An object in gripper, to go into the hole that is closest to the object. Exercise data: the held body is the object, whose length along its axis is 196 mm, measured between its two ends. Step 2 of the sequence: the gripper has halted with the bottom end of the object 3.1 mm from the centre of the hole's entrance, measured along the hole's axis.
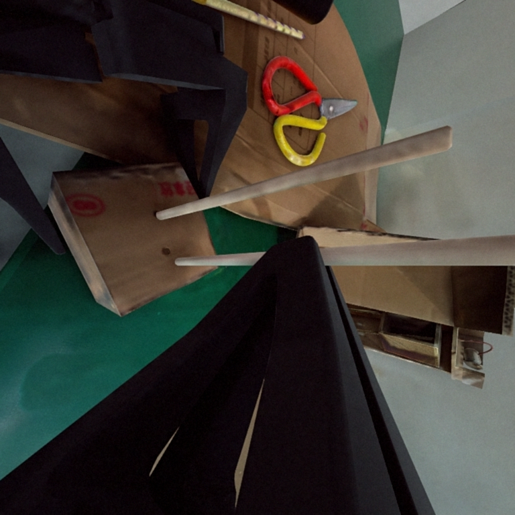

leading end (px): (178, 261)
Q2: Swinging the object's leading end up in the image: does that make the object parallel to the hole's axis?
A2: yes
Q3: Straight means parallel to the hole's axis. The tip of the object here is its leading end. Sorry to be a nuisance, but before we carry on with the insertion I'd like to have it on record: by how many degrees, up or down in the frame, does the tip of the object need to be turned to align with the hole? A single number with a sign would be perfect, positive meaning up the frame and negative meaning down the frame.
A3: +2°
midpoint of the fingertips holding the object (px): (298, 249)
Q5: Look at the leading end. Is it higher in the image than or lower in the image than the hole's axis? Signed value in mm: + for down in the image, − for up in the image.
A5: 6
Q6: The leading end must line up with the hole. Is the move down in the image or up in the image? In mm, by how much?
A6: up, 6 mm
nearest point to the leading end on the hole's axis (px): (168, 251)
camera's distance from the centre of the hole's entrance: 14.7 cm
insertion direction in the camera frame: [-0.71, -0.02, 0.70]
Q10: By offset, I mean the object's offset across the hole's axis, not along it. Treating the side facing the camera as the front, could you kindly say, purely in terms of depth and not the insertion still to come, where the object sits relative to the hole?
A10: Behind it
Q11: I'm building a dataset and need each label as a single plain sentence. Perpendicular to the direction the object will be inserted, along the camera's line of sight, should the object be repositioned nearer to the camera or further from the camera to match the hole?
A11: It should be repositioned nearer to the camera.
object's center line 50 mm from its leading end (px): (216, 260)
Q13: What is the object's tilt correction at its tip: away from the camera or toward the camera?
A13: The tip needs 5° toward the camera.
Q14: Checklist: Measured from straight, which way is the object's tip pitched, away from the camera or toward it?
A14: The tip is pitched 5° away from the camera.
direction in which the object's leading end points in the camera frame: [-0.64, 0.03, 0.76]
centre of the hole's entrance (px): (166, 251)
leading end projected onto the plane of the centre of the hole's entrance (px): (176, 261)
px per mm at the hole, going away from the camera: 1.6
